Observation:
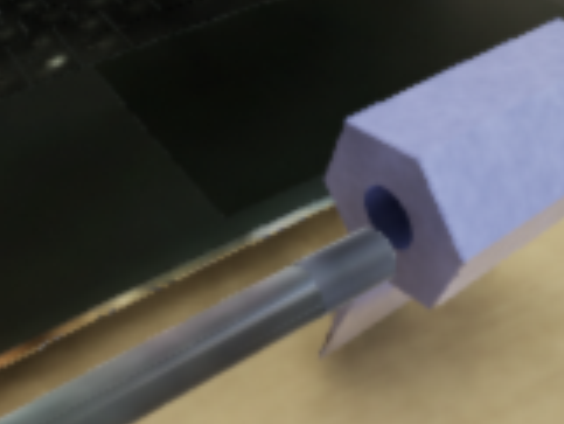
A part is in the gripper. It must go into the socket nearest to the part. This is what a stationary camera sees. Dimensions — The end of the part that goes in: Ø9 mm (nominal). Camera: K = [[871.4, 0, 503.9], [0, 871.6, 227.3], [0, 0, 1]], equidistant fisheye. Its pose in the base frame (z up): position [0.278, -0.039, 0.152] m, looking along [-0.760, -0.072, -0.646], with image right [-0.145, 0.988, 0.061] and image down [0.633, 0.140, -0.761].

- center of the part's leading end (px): (380, 251)
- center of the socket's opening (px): (387, 218)
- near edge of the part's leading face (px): (395, 243)
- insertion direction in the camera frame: [0.67, -0.45, 0.59]
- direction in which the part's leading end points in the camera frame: [0.65, -0.38, 0.66]
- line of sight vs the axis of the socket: 60.0°
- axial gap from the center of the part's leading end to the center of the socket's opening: 7.0 mm
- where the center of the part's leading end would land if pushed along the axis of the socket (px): (413, 231)
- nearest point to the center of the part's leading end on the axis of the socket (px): (355, 237)
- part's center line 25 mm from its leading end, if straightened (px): (251, 331)
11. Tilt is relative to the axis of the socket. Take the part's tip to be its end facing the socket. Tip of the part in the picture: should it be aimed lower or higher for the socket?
higher
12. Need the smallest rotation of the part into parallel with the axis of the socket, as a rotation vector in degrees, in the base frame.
[3, 5, -1]
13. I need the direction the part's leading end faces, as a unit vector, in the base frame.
[-0.83, 0.54, -0.10]
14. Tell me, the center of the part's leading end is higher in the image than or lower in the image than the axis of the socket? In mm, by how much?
lower, 4.0 mm
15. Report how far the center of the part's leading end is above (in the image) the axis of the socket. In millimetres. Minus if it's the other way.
-4.0
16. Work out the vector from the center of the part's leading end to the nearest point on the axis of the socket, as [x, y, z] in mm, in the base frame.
[-3.4, -5.1, -1.0]
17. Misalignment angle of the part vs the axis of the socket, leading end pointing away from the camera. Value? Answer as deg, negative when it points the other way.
4.7
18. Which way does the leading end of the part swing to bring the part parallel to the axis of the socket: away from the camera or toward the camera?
toward
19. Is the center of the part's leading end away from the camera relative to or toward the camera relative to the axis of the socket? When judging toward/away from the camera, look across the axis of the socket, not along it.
toward
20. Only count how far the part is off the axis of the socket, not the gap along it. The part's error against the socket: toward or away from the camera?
Toward
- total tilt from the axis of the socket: 5.5°
